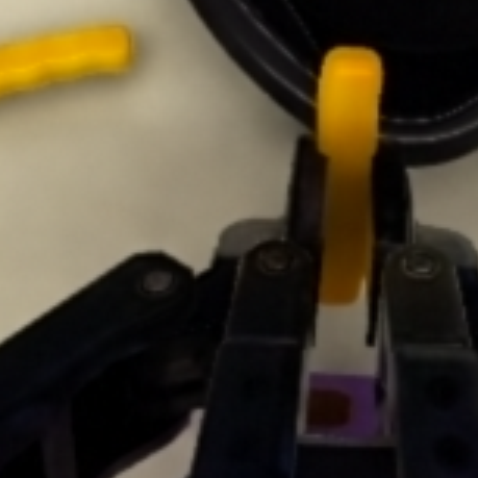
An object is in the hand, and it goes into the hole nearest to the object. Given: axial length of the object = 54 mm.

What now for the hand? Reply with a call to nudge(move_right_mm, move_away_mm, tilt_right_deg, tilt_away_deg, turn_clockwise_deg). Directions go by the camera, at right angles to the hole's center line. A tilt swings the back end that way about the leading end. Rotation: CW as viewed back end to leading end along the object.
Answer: nudge(-1.9, -4.7, 0, 12, 0)
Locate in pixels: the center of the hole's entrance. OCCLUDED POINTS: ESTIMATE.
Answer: (315, 406)
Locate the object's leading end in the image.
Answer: (334, 295)
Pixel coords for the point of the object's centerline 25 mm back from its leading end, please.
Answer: (342, 185)
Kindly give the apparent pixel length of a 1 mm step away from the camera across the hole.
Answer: 2.6
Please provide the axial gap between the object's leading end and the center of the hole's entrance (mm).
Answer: 20.7
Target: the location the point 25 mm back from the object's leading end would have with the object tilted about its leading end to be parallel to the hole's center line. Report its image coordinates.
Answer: (343, 175)
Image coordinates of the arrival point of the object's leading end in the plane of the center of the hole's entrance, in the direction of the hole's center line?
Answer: (326, 395)
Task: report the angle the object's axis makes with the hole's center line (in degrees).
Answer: 12
